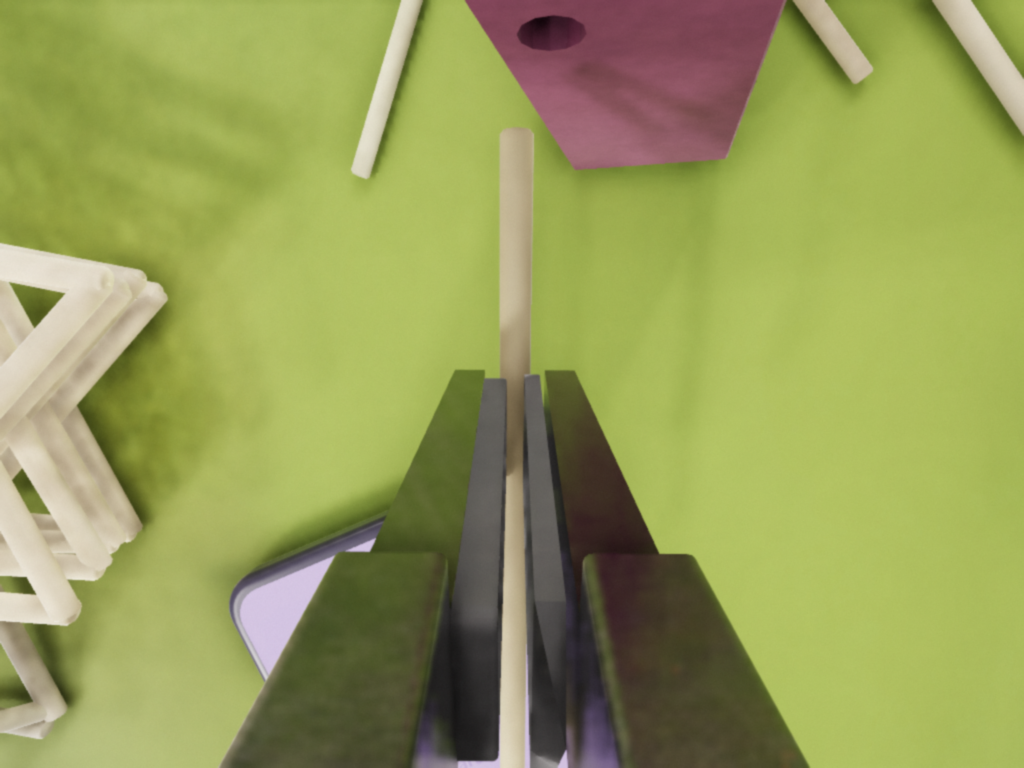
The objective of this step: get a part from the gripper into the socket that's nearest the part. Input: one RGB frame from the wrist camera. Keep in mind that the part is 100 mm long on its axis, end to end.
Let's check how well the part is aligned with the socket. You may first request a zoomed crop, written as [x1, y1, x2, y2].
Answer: [240, 0, 760, 520]
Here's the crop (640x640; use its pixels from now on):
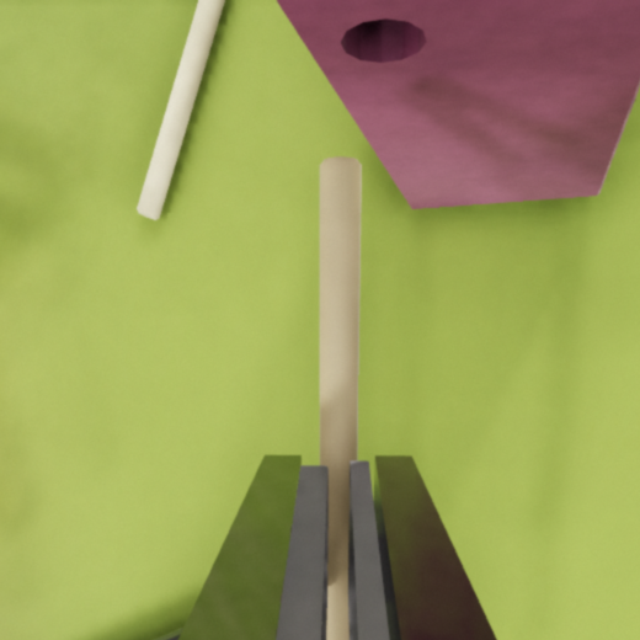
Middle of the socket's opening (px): (383, 42)
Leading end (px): (340, 159)
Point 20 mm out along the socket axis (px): (381, 260)
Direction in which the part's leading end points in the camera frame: [0.01, -0.97, -0.25]
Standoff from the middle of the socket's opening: 10 mm
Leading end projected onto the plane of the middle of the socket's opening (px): (340, 53)
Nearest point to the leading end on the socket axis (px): (382, 152)

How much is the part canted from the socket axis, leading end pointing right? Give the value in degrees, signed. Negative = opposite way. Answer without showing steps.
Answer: +1

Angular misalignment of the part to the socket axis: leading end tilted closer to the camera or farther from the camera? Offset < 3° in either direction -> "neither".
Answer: Closer

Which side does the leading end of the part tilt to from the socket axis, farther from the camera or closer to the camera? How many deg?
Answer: Closer, 7°

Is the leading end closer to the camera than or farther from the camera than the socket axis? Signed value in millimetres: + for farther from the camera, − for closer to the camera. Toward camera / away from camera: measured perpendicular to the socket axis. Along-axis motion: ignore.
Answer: +2

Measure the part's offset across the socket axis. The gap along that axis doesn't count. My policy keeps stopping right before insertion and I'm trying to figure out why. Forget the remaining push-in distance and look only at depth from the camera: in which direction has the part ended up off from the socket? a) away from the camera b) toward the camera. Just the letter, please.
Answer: a
